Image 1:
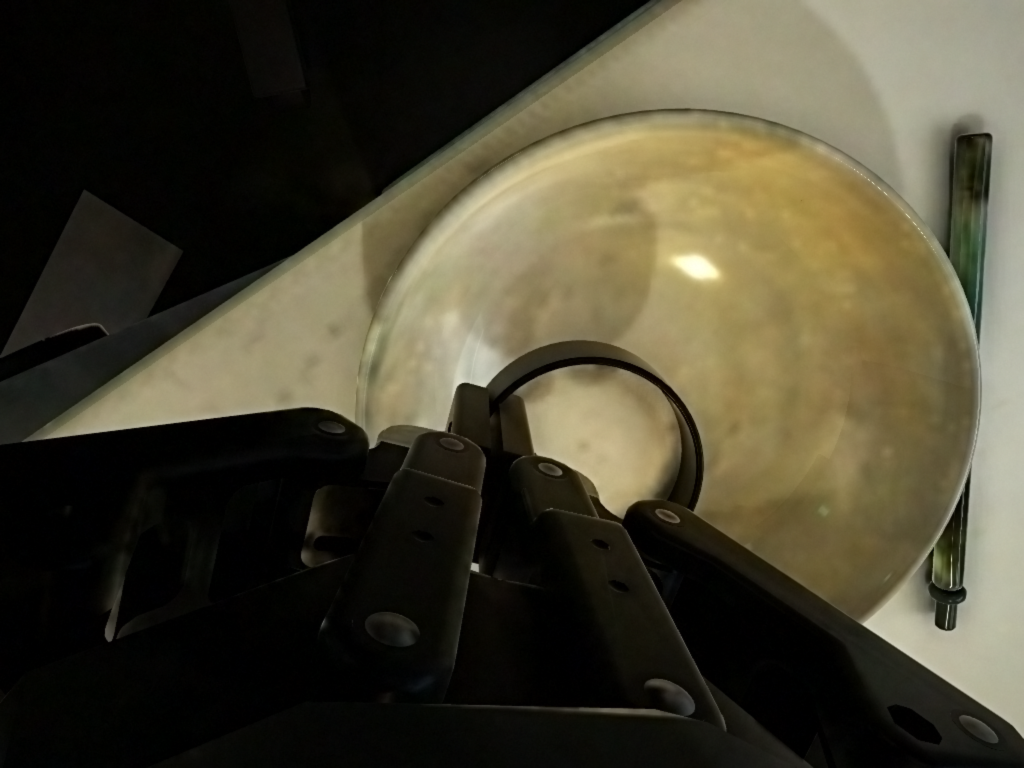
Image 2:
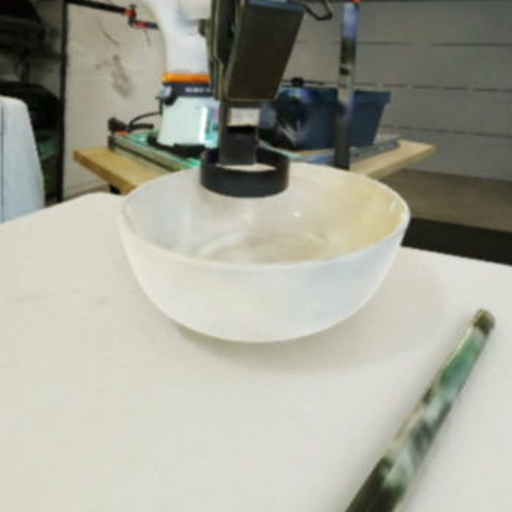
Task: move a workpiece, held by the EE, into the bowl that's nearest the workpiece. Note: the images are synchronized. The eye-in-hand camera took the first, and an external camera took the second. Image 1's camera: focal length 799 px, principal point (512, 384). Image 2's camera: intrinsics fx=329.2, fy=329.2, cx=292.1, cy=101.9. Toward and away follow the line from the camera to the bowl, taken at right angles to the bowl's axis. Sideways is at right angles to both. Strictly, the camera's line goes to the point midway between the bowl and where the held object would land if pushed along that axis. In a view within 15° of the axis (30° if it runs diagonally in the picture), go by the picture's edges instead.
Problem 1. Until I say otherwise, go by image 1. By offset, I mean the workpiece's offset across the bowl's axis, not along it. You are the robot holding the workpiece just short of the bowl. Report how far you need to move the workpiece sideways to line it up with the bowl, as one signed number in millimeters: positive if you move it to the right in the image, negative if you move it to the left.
+19 mm
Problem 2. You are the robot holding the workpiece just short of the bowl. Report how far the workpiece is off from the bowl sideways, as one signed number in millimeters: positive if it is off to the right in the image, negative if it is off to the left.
-19 mm
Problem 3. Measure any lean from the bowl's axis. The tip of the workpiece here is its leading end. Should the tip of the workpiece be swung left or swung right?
It should be swung right.
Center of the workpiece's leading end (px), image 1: (575, 449)
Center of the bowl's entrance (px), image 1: (660, 439)
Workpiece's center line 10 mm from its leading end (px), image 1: (582, 466)
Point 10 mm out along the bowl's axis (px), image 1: (670, 456)
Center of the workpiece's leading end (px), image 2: (244, 181)
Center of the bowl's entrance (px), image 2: (266, 194)
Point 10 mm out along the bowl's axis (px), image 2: (267, 175)
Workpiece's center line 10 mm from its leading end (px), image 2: (246, 164)
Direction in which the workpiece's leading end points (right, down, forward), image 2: [-0.10, 0.99, 0.10]
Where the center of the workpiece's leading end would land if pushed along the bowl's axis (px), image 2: (244, 184)
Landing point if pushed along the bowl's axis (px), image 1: (574, 446)
